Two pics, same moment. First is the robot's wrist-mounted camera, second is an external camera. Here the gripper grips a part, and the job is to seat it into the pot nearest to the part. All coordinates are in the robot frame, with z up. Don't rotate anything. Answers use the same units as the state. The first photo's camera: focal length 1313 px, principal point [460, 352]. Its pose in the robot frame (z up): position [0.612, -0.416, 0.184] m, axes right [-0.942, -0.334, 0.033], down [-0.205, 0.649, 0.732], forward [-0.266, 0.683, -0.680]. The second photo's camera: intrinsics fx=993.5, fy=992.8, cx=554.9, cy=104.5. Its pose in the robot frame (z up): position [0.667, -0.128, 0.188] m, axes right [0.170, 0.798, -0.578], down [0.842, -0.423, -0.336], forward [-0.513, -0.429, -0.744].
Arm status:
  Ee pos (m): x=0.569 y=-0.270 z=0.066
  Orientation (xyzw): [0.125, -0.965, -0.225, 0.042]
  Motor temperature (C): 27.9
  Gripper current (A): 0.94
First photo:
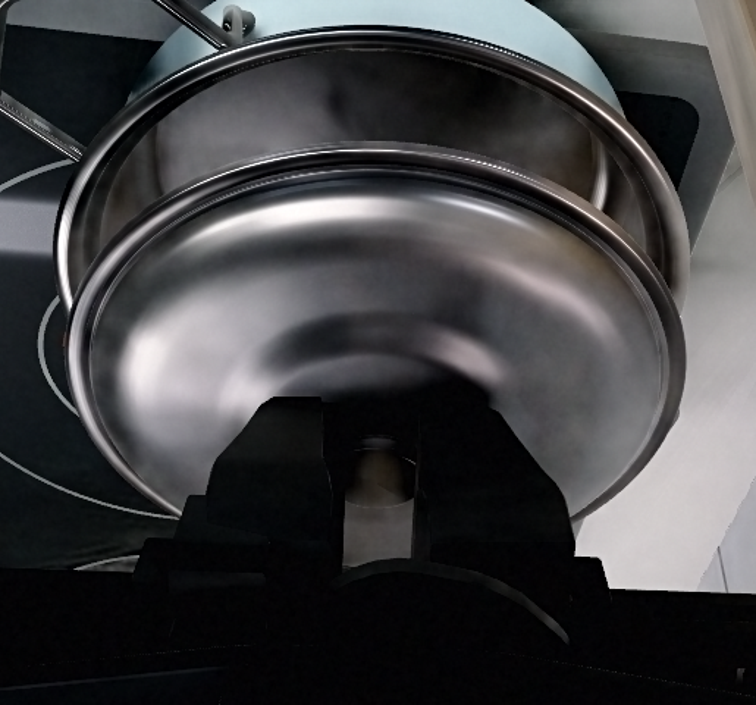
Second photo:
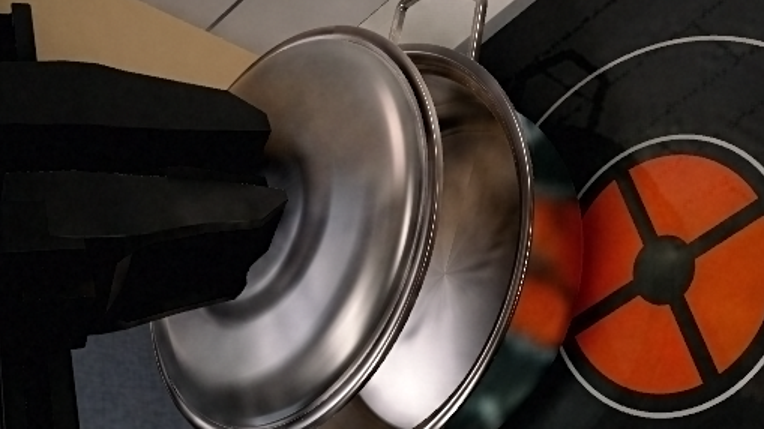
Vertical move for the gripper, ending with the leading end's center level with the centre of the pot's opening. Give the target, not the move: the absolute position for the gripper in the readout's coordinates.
x=0.569 y=-0.270 z=0.047

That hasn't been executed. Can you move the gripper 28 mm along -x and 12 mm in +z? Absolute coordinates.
x=0.541 y=-0.270 z=0.078
